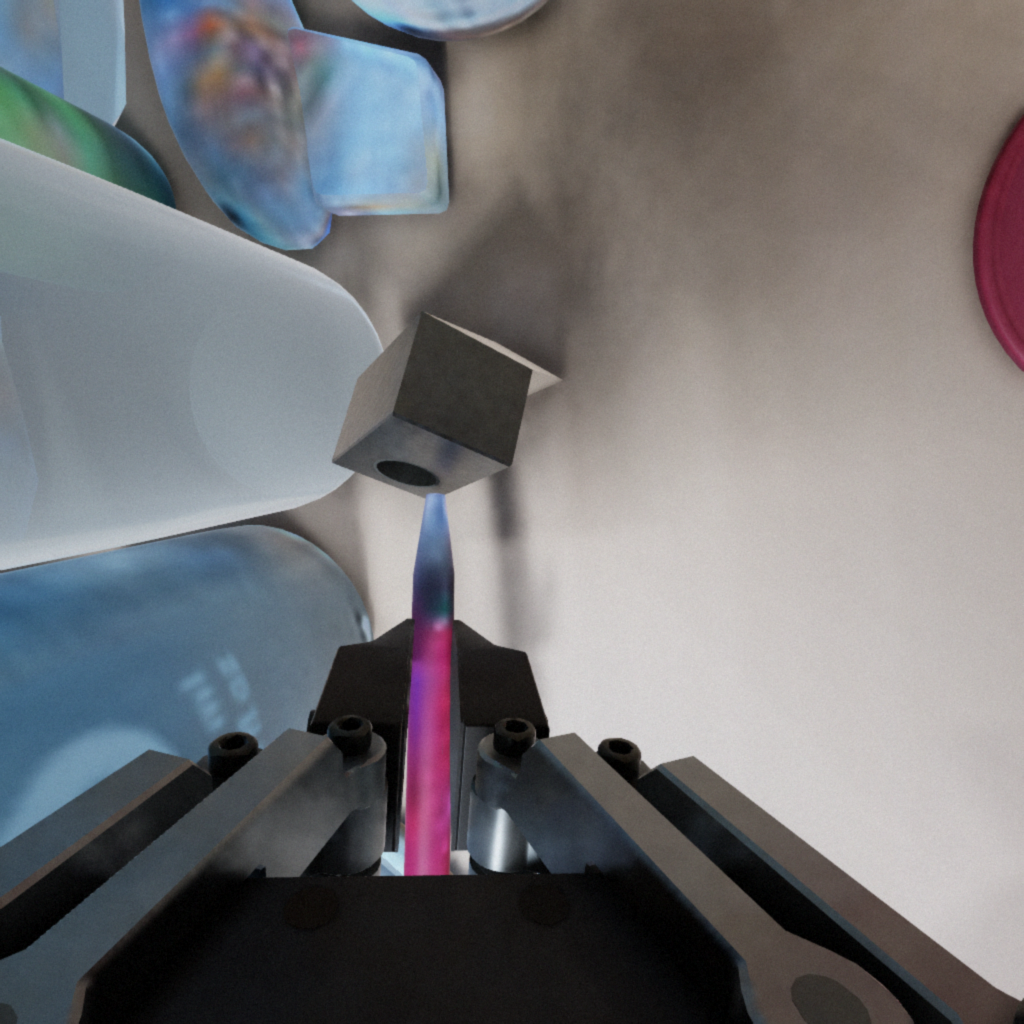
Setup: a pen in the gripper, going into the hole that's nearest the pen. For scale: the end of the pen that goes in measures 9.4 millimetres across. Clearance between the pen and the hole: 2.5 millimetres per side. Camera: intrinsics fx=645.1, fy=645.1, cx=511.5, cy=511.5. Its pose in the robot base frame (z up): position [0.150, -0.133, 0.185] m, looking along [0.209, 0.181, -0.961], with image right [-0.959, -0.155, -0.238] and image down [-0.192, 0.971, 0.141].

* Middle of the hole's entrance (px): [406, 473]
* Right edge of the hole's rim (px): [436, 481]
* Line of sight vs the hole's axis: 70.6 deg
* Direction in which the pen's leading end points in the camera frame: [0.01, -0.99, 0.12]
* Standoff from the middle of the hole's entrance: 3.9 mm
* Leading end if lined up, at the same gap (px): [402, 488]
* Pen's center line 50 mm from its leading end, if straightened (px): [379, 714]
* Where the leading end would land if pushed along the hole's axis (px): [439, 479]

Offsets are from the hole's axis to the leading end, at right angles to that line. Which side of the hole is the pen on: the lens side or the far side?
the lens side

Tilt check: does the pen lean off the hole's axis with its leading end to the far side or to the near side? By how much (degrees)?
Near side, 9.5 deg

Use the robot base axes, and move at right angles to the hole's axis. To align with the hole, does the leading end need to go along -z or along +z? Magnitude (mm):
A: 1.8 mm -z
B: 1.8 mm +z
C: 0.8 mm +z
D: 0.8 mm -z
C

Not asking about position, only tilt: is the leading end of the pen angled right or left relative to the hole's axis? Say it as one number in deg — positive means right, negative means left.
-13.0

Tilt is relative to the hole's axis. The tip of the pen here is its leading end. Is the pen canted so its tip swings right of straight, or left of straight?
Left

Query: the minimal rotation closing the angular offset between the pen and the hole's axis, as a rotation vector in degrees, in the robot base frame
[13, 5, -7]

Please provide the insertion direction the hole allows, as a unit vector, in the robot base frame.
[0.05, -0.88, -0.48]

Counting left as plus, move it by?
7.8 mm

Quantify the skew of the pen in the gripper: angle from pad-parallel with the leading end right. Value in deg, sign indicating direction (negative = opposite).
-1.9
